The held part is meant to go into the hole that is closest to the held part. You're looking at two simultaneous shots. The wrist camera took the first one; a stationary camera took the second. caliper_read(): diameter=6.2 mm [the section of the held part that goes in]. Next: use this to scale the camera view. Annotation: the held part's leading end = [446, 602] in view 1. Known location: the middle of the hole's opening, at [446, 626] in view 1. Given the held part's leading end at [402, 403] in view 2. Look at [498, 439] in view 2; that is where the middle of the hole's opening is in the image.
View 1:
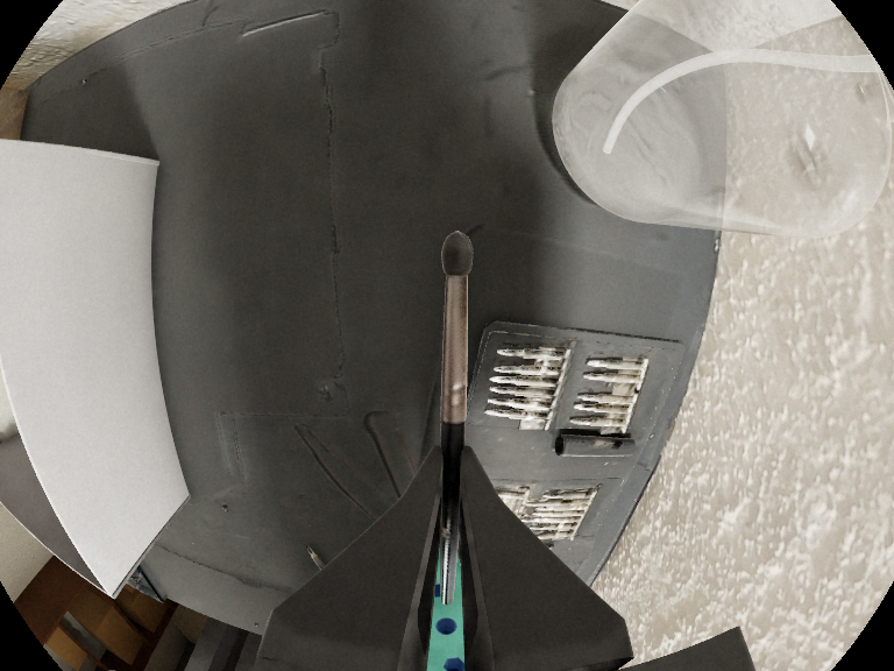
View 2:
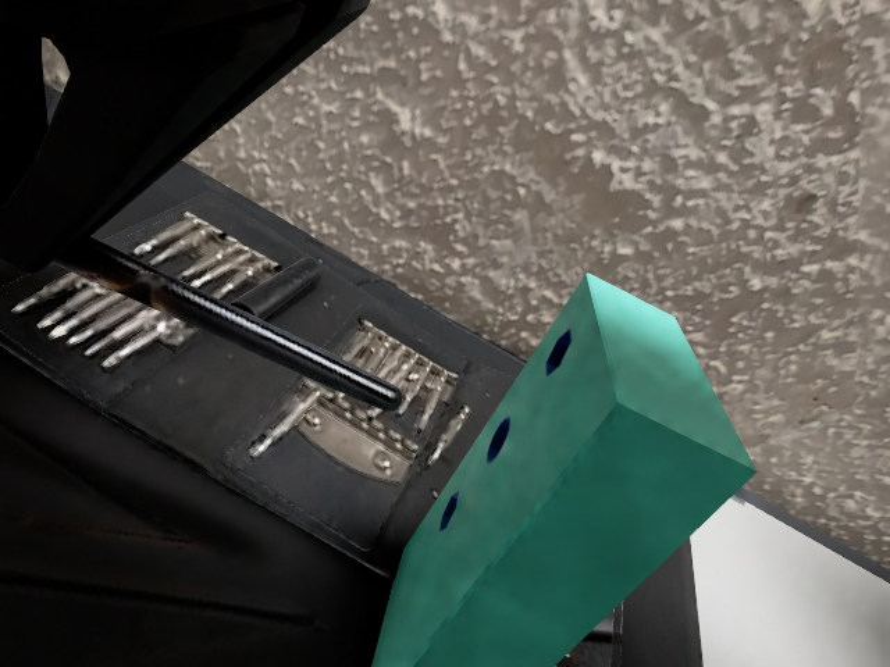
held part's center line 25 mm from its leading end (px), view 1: [448, 571]
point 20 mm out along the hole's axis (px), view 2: [408, 396]
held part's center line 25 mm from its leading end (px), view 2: [286, 350]
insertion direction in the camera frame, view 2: [0.89, 0.44, 0.09]
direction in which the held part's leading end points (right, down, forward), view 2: [0.90, 0.43, 0.07]
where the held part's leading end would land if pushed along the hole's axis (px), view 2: [492, 446]
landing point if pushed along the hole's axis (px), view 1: [446, 622]
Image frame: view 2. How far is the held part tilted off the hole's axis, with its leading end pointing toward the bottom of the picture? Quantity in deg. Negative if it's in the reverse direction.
-0.4
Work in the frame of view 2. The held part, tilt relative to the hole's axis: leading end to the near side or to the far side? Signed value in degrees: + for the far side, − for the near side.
-1.0
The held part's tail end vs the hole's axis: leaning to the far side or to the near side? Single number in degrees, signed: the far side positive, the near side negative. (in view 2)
1.0
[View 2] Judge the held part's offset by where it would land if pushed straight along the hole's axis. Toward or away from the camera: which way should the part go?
Toward the camera
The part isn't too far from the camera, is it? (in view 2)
Yes, it is.
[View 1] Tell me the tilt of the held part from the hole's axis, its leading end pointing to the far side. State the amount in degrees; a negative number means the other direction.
-1.0
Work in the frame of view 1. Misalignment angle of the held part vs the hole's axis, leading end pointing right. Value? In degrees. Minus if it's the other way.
-0.3
